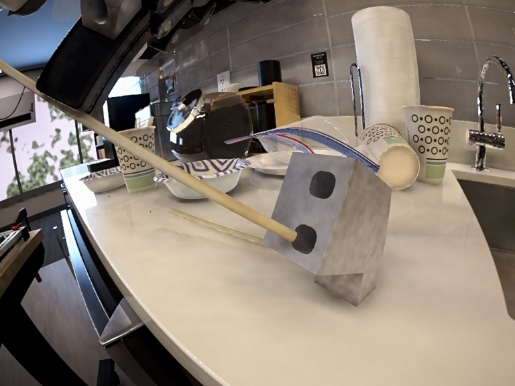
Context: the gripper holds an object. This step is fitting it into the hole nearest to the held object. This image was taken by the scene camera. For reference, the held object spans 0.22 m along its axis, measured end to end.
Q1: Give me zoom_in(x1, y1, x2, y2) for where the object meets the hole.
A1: zoom_in(230, 170, 340, 280)
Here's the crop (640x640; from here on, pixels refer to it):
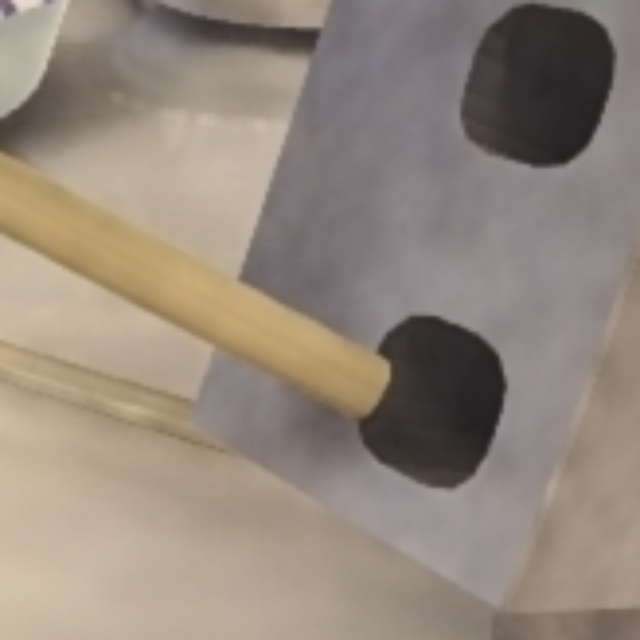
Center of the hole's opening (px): [428, 402]

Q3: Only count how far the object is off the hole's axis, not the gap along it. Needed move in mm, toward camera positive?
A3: 4 mm
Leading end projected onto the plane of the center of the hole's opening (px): [387, 389]
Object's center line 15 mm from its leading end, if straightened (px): [183, 351]
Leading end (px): [362, 385]

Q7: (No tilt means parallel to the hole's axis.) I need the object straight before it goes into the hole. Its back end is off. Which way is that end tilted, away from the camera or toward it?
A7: Away from the camera.

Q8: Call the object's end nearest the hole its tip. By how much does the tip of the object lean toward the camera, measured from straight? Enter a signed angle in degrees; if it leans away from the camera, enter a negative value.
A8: 13°
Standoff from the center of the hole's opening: 2 mm

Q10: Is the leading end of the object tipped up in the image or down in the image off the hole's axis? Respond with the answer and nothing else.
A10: Down

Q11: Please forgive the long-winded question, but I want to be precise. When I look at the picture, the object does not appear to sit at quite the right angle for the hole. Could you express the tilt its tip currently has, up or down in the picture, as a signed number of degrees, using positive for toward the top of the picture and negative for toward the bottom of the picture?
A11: -15°
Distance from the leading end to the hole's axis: 4 mm
